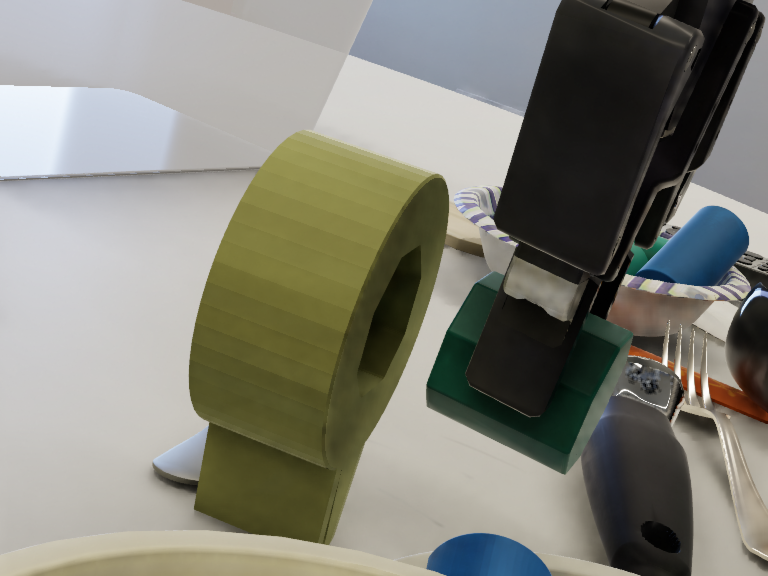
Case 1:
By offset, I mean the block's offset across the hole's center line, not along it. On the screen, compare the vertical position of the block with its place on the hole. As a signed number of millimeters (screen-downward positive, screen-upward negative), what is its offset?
-2.2 mm

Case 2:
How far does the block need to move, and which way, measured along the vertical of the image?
2.2 mm toward the bottom

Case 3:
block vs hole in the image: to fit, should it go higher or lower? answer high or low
low

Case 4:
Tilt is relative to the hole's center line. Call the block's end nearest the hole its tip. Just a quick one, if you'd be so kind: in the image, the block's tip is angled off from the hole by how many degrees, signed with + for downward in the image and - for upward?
-5°
